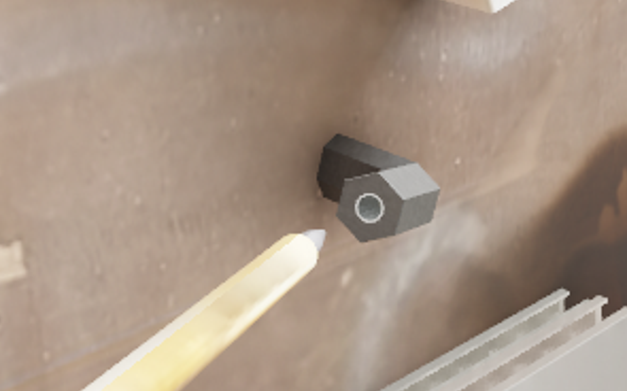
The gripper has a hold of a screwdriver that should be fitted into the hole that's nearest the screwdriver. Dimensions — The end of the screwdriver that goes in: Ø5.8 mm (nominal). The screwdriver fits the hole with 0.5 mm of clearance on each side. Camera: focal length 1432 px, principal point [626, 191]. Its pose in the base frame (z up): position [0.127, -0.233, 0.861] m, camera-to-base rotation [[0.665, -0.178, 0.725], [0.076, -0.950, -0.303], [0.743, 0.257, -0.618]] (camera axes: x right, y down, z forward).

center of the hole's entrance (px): [369, 207]
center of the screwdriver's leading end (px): [321, 233]
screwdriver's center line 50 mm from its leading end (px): [269, 277]
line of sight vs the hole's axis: 22 degrees
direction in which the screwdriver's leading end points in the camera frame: [0.01, -0.16, 0.99]
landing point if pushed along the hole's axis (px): [376, 215]
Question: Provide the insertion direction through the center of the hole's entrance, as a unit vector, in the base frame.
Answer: [0.85, -0.19, -0.49]
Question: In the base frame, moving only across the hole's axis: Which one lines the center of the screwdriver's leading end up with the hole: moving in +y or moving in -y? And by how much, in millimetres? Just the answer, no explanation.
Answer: +y, 2 mm
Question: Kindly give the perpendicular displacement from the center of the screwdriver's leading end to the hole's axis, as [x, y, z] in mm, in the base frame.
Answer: [-0.8, 1.7, -2.1]
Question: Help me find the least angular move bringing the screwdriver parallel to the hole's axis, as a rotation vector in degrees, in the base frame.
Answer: [-3, -10, -1]
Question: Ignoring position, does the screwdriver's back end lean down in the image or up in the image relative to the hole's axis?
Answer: down
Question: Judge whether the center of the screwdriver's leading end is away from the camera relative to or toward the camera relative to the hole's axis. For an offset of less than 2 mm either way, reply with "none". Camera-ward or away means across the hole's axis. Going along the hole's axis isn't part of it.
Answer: none
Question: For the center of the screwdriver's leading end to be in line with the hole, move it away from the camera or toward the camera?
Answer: away
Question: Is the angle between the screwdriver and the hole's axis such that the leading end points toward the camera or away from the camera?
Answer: away
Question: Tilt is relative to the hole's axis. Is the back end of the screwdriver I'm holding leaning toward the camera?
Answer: Yes.
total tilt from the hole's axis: 11 degrees
